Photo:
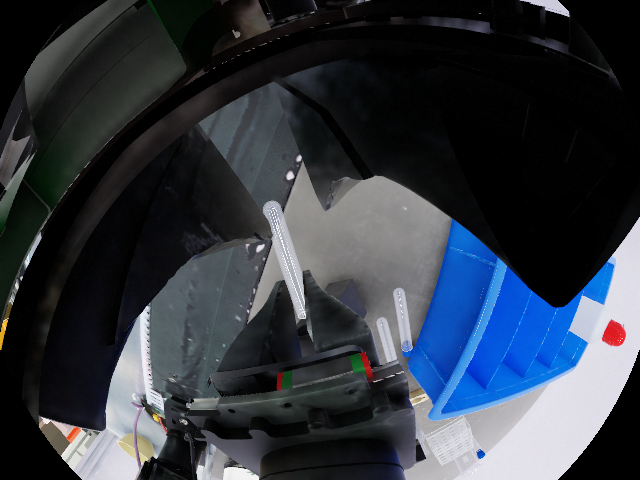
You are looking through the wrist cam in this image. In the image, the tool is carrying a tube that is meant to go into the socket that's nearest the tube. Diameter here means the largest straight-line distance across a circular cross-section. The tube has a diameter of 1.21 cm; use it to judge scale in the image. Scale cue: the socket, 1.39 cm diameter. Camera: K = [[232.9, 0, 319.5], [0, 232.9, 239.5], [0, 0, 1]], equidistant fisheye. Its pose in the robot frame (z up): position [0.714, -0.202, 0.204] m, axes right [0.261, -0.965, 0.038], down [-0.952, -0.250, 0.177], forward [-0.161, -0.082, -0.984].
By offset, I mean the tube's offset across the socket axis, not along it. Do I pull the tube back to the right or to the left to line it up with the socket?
left

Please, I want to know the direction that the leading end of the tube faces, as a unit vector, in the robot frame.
[-0.84, -0.53, 0.09]

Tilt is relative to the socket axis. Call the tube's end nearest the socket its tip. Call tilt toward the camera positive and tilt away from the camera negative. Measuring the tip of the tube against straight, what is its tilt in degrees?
+3°

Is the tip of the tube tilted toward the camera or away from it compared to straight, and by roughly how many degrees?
Toward the camera, 3°

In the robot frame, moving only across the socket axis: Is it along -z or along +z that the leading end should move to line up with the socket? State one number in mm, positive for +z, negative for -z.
-1

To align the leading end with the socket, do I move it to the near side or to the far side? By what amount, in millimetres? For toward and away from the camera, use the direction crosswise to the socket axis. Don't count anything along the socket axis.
Far side, 3 mm

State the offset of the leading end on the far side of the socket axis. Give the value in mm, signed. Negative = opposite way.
-3

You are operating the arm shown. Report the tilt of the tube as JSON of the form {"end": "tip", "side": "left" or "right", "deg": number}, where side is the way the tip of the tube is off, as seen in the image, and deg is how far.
{"end": "tip", "side": "left", "deg": 8}

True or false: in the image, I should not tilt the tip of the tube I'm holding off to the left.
True

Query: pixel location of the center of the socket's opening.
(304, 329)

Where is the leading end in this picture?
(306, 314)

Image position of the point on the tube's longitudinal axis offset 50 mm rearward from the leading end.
(282, 241)

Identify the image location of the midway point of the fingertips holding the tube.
(301, 293)

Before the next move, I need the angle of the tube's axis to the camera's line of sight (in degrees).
68 deg

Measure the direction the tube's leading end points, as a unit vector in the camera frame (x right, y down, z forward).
[0.29, 0.95, 0.09]

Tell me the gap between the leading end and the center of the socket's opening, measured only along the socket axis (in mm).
11 mm

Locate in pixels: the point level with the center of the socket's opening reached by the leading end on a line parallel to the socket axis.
(313, 327)

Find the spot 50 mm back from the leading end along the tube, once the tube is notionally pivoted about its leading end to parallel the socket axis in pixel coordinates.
(271, 246)
